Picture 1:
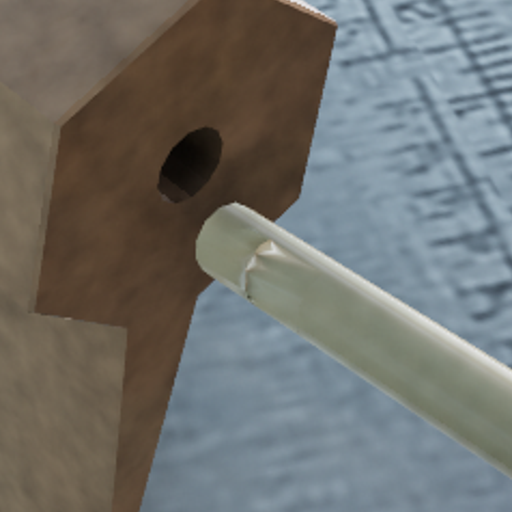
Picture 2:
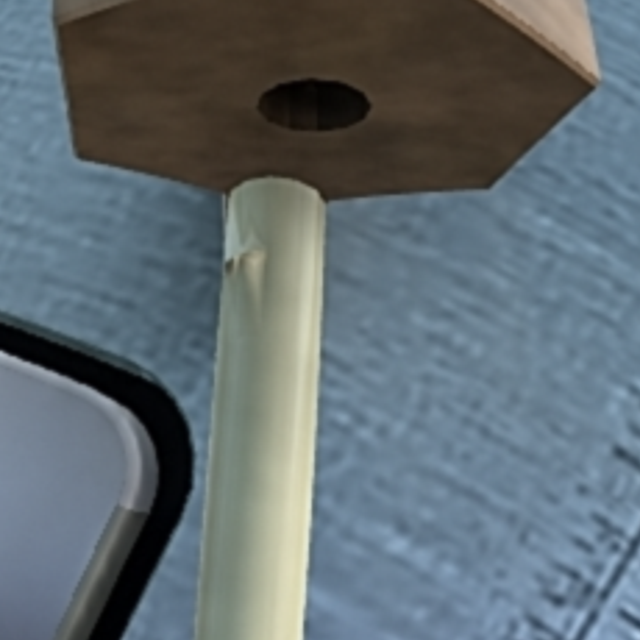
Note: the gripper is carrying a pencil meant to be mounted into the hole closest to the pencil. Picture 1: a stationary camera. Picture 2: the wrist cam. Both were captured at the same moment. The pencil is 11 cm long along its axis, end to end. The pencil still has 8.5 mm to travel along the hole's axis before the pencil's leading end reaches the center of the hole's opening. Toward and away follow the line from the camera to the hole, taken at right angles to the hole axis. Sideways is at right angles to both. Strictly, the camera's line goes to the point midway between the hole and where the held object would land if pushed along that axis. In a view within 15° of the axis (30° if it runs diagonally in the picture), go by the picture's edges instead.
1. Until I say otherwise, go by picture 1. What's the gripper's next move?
Swing the pencil's back end 4° toward the bottom of the picture and 10° away from the viewer, pivoting on its leading end. Move the pencil 3.7 mm toward the top of the picture. Then guide it straight in.
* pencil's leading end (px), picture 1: (225, 238)
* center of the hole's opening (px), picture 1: (190, 165)
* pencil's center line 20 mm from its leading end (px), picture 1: (370, 332)
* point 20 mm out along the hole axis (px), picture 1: (336, 273)
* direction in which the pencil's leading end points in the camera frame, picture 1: [-0.54, -0.31, 0.79]
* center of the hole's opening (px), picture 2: (314, 106)
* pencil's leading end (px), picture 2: (276, 203)
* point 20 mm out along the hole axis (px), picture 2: (322, 325)
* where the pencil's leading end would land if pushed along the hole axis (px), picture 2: (273, 117)
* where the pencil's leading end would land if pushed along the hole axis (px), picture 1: (166, 193)

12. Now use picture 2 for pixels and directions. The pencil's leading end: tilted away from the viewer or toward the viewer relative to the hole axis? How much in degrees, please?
10° away

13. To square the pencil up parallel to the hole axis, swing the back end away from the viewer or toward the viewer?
away

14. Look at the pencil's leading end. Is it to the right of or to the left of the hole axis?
left

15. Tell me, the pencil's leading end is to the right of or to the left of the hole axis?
left
